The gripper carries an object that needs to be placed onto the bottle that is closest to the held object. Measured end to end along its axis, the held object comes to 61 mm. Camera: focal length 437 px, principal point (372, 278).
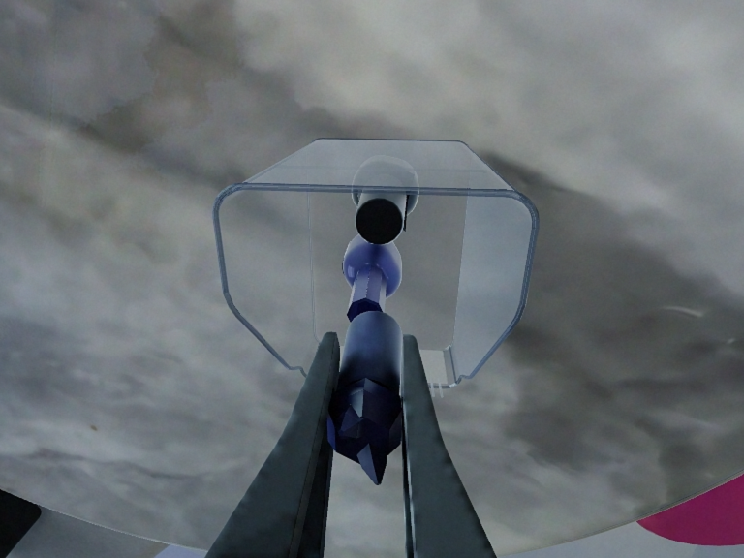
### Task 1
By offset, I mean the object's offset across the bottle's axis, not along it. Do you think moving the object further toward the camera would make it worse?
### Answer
Yes
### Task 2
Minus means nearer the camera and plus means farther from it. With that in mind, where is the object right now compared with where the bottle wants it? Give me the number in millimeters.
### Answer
-4.9 mm
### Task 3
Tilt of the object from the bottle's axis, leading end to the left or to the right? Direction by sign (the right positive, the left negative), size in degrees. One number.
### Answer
0
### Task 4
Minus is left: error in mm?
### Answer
4.8 mm
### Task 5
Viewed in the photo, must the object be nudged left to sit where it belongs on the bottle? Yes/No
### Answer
Yes
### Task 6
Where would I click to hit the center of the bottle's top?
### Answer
(365, 315)
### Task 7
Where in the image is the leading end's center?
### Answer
(374, 335)
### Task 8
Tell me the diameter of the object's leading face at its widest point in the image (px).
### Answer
55
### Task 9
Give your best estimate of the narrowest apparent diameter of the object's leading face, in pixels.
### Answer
48
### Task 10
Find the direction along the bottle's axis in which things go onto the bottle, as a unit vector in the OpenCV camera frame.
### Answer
[0.07, -0.40, 0.92]
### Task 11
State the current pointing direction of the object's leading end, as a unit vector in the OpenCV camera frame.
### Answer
[0.06, -0.37, 0.93]
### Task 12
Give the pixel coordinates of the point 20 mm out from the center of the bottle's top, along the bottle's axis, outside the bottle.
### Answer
(361, 339)
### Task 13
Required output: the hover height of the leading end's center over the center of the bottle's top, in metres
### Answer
0.0235
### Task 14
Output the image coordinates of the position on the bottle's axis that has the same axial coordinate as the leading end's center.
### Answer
(360, 344)
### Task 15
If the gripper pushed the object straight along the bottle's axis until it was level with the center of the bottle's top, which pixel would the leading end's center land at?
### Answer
(378, 306)
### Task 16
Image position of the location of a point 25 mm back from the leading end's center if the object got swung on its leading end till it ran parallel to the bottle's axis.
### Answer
(369, 375)
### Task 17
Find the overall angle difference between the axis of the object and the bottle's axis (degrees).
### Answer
1
